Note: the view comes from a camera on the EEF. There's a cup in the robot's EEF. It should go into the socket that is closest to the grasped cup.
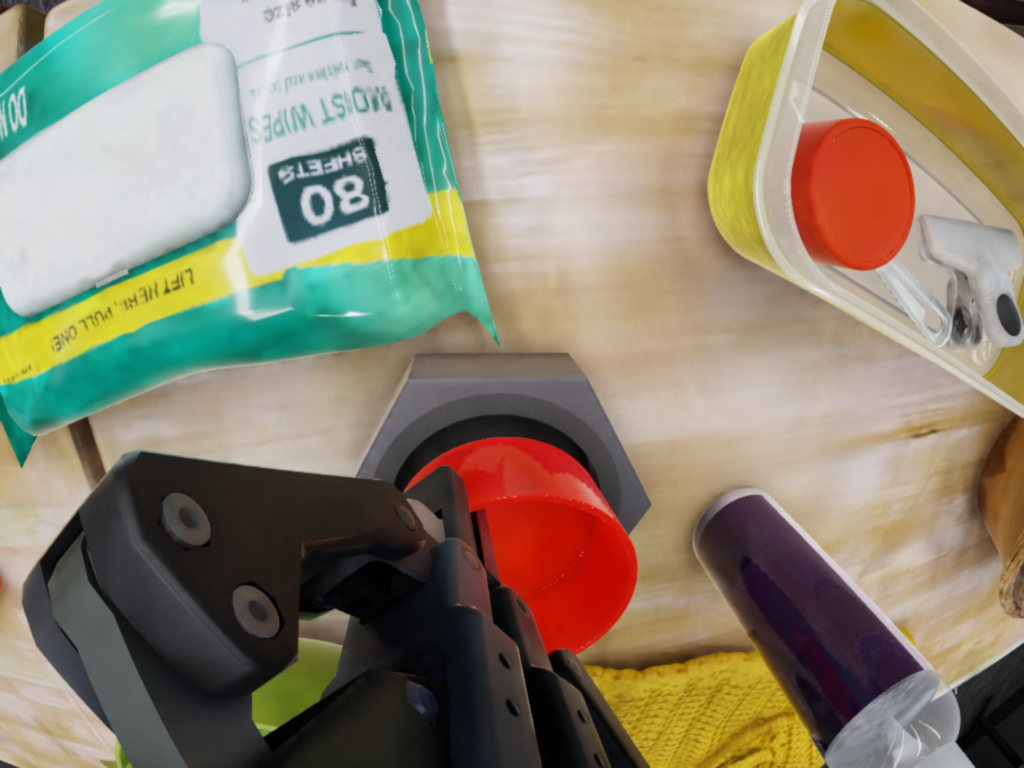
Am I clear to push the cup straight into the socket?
Not yet. Tilt the cup's rear end 4° left and 4° towards the camera, pivoting on its leading end. Shift the cup 3 mm away from the camera. Then slide it straight in.
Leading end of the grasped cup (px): [498, 527]
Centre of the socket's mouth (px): [496, 513]
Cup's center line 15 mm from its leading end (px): [505, 555]
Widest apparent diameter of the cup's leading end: 207 px
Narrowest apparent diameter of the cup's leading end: 163 px
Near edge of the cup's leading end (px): [487, 436]
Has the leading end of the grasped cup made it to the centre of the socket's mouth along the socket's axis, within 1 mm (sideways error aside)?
No
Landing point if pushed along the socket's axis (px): [495, 505]
